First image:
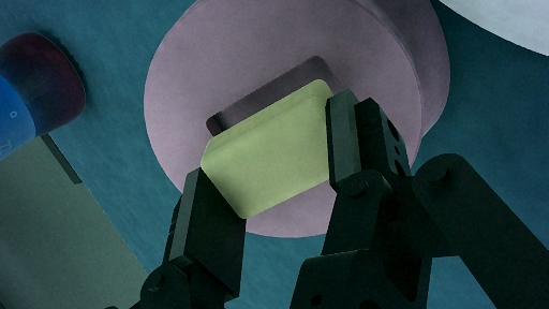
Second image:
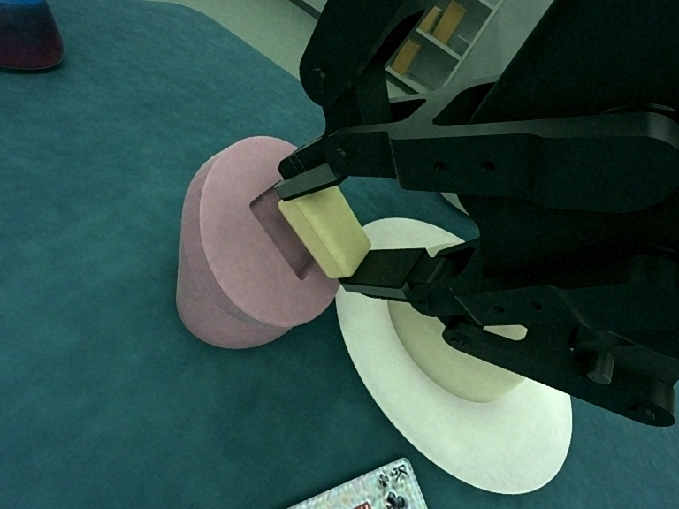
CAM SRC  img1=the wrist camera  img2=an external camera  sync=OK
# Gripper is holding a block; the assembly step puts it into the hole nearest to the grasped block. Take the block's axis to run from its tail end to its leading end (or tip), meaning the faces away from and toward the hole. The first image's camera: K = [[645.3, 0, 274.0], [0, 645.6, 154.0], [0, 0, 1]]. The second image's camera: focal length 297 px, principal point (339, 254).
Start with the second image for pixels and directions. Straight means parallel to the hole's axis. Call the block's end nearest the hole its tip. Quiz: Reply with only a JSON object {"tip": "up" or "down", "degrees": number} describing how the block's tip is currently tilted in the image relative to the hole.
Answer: {"tip": "down", "degrees": 2}
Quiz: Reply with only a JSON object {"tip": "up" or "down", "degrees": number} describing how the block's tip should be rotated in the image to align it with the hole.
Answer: {"tip": "up", "degrees": 2}
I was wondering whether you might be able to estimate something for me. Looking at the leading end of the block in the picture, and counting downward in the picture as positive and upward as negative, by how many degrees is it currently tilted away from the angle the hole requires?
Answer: +2°
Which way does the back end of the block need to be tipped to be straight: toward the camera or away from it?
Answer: The back end needs to be tipped away from the camera.
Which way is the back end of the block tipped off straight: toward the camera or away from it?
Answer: The back end is tipped toward the camera.
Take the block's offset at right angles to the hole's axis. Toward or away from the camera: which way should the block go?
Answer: Toward the camera
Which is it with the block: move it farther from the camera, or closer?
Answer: Move it closer to the camera, 1.1 mm.
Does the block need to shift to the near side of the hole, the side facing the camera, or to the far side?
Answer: near
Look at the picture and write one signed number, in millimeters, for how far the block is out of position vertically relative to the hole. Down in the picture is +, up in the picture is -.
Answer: +2.3 mm
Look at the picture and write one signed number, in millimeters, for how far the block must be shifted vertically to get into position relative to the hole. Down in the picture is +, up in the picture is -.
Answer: -2.3 mm
